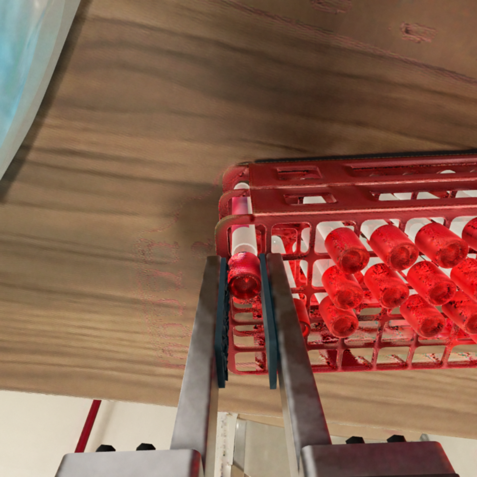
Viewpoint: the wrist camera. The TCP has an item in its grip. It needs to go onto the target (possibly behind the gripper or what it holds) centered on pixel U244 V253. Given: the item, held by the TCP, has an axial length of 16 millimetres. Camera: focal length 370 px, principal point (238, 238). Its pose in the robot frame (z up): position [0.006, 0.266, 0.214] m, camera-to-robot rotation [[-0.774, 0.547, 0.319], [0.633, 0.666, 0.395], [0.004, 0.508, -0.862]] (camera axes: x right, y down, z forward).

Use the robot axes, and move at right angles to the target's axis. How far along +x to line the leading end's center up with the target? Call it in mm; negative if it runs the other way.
-3.2
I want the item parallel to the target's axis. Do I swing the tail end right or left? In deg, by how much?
0°
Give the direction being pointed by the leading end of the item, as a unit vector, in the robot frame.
[0.02, 0.03, -1.00]
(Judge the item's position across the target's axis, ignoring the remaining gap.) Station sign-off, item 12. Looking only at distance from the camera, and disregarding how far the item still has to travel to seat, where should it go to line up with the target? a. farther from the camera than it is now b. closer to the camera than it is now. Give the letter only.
b
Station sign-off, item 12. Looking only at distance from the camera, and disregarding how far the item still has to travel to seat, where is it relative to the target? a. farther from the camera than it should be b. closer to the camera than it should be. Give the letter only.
a
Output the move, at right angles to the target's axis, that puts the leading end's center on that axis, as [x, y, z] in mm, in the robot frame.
[-3.2, -3.8, 0.0]
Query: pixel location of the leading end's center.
(244, 265)
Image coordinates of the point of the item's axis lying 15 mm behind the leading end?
(244, 285)
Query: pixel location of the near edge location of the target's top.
(244, 242)
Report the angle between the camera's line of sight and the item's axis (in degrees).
33°
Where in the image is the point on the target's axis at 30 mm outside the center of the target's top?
(245, 298)
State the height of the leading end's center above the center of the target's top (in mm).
1.5 mm
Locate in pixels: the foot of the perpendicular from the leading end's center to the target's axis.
(244, 255)
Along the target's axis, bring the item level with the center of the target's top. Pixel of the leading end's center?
(244, 263)
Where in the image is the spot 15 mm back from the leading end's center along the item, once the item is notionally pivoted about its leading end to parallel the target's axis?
(244, 286)
